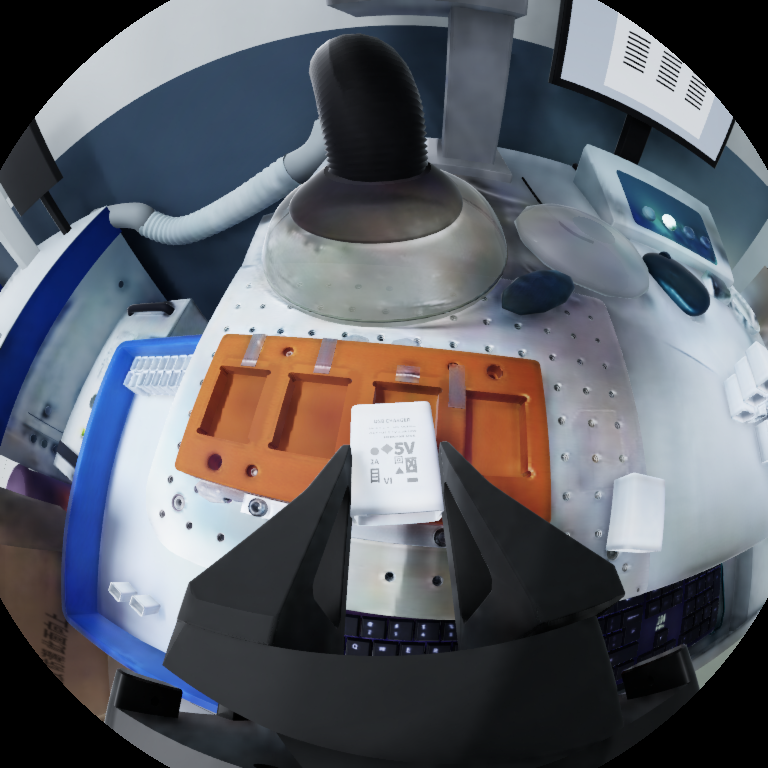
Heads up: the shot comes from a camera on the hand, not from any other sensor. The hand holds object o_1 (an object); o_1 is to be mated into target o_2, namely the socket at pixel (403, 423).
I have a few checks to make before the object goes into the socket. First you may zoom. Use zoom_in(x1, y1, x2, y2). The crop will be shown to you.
zoom_in(220, 300, 570, 650)
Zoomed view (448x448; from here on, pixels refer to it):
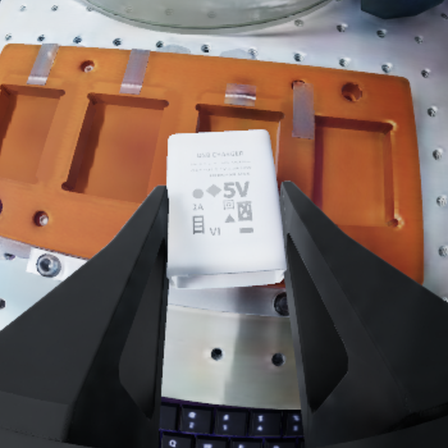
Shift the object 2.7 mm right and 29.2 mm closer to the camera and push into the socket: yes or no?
No. That move goes the wrong way. Swing the object's rear end 8 deg closer to the camera, pivoting on its lower end. Twist it 10 deg clockwise, as seen from its rear end. Move the object 2.7 mm right and 29.2 mm farther from the camera. Then slide it straight in.
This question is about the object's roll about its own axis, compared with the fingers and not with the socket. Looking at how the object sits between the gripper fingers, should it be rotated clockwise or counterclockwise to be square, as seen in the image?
Clockwise
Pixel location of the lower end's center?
(222, 221)
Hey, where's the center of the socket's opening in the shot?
(234, 158)
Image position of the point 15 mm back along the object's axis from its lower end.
(223, 206)
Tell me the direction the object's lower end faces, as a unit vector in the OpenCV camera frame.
[0.02, 0.59, 0.81]
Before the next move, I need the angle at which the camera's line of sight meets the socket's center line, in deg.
21
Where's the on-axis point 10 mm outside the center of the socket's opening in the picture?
(235, 149)
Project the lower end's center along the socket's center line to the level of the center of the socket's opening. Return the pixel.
(222, 229)
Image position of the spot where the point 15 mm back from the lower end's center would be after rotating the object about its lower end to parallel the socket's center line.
(222, 212)
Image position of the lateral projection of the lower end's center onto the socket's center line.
(235, 144)
